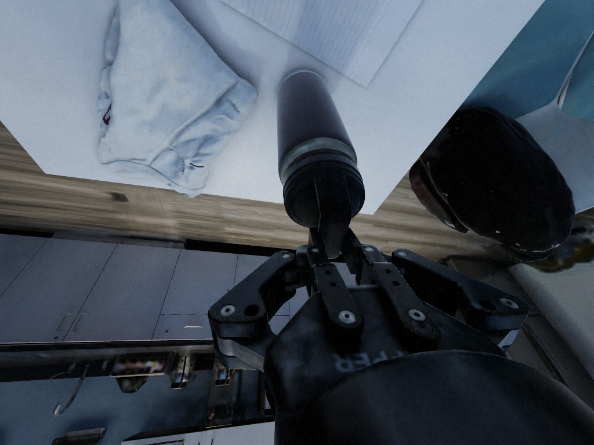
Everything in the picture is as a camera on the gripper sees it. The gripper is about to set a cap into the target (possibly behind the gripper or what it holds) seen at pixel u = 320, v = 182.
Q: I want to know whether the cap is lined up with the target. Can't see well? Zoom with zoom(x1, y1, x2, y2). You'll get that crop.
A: zoom(240, 130, 380, 270)
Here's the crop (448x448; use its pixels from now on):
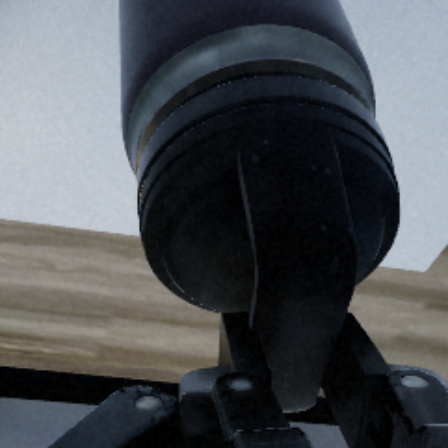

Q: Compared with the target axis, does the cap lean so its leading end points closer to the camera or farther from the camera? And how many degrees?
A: 0.8° farther

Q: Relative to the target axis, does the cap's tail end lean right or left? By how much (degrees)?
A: 1.6° left

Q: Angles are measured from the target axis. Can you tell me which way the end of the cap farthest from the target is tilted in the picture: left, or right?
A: Left

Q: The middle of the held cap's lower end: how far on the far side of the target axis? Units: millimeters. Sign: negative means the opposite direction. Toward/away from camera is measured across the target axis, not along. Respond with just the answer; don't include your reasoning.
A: -1.0

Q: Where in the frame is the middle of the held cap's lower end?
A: x=258, y=167

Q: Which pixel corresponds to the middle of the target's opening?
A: x=255, y=166

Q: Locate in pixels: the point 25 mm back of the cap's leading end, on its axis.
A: x=267, y=222

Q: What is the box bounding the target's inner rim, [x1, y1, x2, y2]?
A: [147, 70, 364, 241]

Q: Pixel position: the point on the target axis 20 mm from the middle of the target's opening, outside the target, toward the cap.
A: x=264, y=209

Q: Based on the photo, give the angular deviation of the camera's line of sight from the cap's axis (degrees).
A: 40.8

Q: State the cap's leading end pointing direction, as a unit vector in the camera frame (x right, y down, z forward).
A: [-0.04, -0.78, 0.63]

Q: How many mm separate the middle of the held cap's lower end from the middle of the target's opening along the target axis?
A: 1.6 mm

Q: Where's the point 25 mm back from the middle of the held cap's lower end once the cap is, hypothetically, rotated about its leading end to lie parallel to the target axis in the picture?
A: x=270, y=222

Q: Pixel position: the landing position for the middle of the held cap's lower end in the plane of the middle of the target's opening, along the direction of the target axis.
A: x=257, y=164
